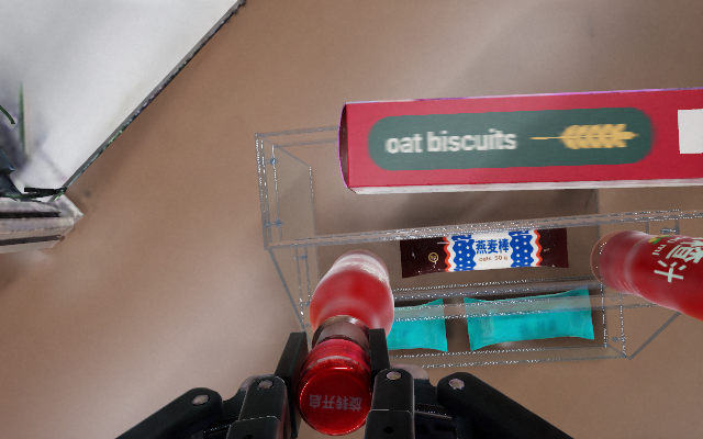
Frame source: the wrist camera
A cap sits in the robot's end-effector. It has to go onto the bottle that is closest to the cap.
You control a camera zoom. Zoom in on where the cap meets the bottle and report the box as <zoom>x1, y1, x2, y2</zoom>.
<zoom>260, 299, 400, 439</zoom>
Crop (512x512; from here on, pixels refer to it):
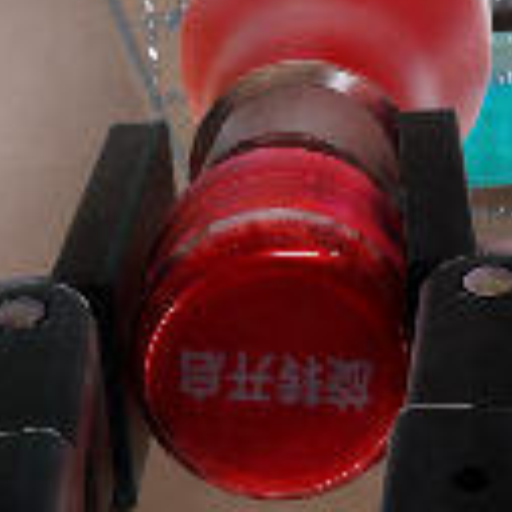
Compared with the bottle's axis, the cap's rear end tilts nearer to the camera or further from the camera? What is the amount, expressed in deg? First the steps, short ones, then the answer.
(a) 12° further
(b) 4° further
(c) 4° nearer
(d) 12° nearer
If it were straight, the cap would be seen about 25° from end-on
It's seen about 29° from end-on
Its rear end leans 29 - 25 = 4° further from the camera, so its leading end points nearer to the camera
Answer: b
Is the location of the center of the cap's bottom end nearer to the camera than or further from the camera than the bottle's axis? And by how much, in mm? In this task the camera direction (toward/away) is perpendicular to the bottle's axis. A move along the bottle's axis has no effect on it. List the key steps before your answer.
Leading end at (283, 269), bottle at (289, 237)
Gap along the axis ≈ 4.4 mm
Pushed straight on, it lands at (288, 252)
Its miss has a component of 15.0 px further from the camera
Scale that way ≈ 8.85 px/mm
Offset = 15.0 / 8.85 = 1.7 mm
Answer: further, 1.7 mm
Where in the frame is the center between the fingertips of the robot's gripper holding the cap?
(290, 203)
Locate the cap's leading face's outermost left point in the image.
(154, 241)
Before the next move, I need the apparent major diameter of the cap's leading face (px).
264 px
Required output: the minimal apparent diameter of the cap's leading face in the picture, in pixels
246 px
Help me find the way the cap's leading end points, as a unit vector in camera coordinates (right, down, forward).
[0.00, -0.11, 0.99]
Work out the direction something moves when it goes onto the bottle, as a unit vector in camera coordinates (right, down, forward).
[0.07, -0.03, 1.00]
